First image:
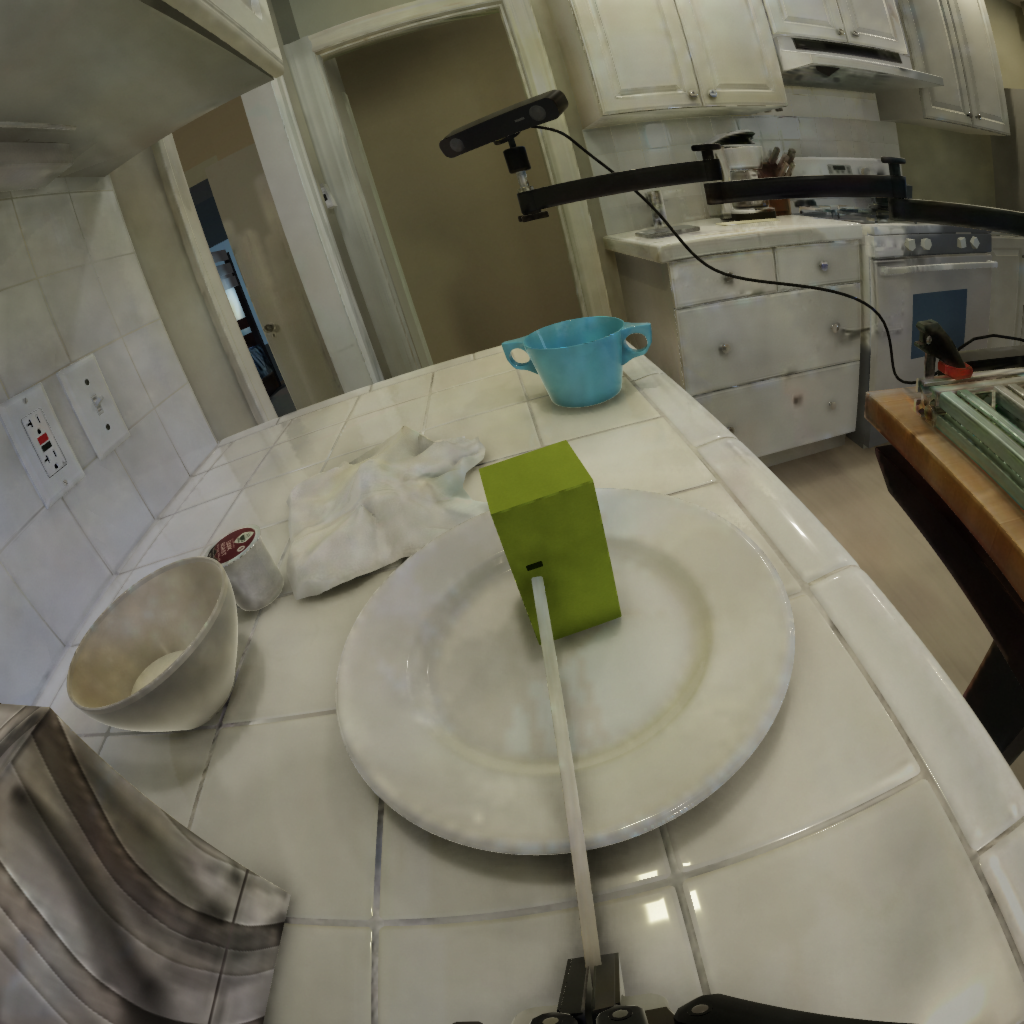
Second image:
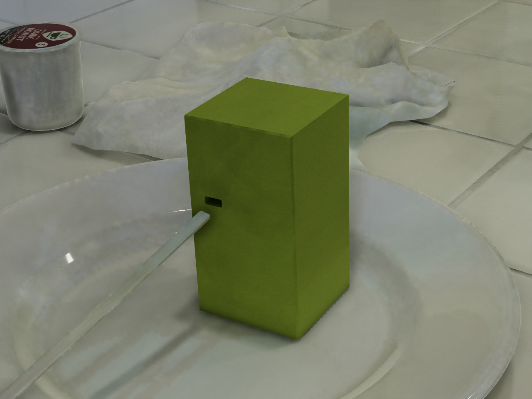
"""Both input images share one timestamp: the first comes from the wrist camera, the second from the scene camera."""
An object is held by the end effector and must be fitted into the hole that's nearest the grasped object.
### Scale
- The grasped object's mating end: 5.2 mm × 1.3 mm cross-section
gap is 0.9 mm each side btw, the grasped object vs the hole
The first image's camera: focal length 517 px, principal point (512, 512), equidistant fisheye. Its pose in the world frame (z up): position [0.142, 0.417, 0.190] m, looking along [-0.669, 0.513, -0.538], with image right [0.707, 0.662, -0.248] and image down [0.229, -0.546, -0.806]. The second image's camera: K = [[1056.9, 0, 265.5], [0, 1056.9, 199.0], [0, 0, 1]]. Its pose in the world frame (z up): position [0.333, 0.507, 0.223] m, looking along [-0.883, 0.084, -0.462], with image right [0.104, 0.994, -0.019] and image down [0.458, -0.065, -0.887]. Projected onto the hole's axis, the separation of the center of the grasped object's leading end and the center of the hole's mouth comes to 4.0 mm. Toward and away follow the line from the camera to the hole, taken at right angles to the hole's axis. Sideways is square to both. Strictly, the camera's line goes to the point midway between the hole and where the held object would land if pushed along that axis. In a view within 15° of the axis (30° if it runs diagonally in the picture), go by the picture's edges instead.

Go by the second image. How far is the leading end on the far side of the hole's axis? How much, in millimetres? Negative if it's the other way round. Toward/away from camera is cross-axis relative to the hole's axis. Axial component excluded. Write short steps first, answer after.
The second image: leading end at (205, 214), hole at (213, 201)
The first image: leading end at (536, 577), hole at (534, 566)
Let g be the gap along the axis, d the offset away from the second image's camera, and s the offset downward in the second image
s ≈ 1.8 mm
In the second image it looks 4.5 mm out along the axis: 0.68 g + 0.73 d = 4.5
In the first image it looks -0.7 mm across the axis (right is positive): -0.76 d + 0.65 s = -0.7
Solving: g = 4.0 mm, d = 2.5 mm
Answer: 2.5

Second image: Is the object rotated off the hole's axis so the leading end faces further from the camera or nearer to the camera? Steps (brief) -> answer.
Leading end at (205, 214)
50 mm back along its center line: (104, 306)
If it were straight, that would be at (114, 282)
The difference has a component of 28.0 px further from the camera
At about 2.09 px/mm, that's 28.0 / 2.09 = 13.4 mm
Its rear end leans asin(13.4 / 50) = 16° that way, so its leading end points nearer to the camera
Answer: nearer

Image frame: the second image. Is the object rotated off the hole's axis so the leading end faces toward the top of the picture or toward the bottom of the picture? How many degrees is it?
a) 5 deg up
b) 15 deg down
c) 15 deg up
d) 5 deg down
a

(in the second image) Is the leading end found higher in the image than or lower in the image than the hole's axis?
lower
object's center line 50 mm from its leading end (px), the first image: (553, 689)
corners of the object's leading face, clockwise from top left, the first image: (530, 577), (542, 575), (542, 577), (531, 579)
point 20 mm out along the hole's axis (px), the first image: (545, 597)
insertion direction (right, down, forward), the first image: [-0.17, -0.51, 0.84]
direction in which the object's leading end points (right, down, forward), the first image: [-0.09, -0.73, 0.68]
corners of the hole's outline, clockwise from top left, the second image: (204, 195), (221, 200), (222, 207), (205, 203)
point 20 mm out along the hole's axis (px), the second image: (179, 226)
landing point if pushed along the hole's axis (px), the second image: (212, 209)
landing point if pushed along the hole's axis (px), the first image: (534, 571)

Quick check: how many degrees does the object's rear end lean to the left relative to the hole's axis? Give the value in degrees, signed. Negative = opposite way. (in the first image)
9

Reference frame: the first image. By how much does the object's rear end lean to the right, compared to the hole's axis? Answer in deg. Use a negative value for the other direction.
-9
